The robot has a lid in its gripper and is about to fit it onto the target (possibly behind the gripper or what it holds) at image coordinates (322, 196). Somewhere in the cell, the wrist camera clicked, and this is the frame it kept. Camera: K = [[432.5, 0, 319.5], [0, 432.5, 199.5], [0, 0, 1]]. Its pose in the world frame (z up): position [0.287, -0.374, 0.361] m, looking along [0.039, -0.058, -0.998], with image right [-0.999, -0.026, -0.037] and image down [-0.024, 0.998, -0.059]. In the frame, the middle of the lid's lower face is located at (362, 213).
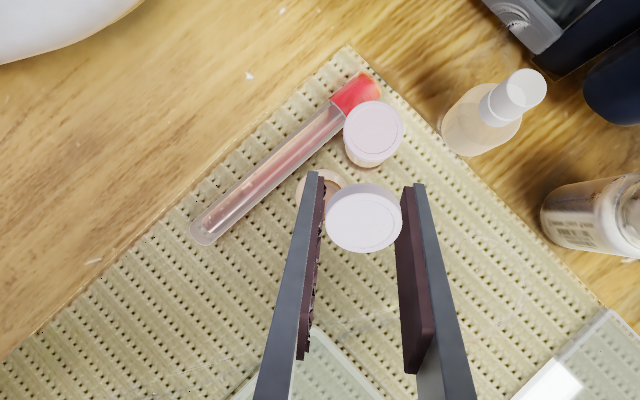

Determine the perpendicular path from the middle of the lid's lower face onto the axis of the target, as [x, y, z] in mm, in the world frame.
[13.8, -7.5, 0.0]

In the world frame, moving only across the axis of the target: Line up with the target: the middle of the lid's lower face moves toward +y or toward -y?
-y

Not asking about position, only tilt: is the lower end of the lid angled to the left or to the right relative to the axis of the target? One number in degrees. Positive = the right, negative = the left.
2

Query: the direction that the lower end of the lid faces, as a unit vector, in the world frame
[-0.02, -0.64, -0.77]

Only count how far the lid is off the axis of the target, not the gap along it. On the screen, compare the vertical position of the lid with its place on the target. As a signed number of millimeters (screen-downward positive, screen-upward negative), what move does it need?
-7.9 mm

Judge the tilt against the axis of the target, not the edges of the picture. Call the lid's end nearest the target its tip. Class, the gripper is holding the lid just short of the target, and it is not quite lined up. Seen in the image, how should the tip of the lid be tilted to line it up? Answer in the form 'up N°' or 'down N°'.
down 39°

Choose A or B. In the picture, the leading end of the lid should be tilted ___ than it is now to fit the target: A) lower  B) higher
A

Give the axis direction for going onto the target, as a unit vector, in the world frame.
[0.00, 0.00, -1.00]
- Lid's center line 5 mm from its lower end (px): (363, 224)
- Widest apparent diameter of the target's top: 55 px
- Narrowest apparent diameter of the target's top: 54 px
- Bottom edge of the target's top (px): (322, 223)
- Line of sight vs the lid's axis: 38 deg

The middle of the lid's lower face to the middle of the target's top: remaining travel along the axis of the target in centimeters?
Hard to tell from nearly end-on: about 2.50 to 4.30 cm. A side view would settle it.
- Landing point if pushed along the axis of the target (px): (357, 216)
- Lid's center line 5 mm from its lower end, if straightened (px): (364, 213)
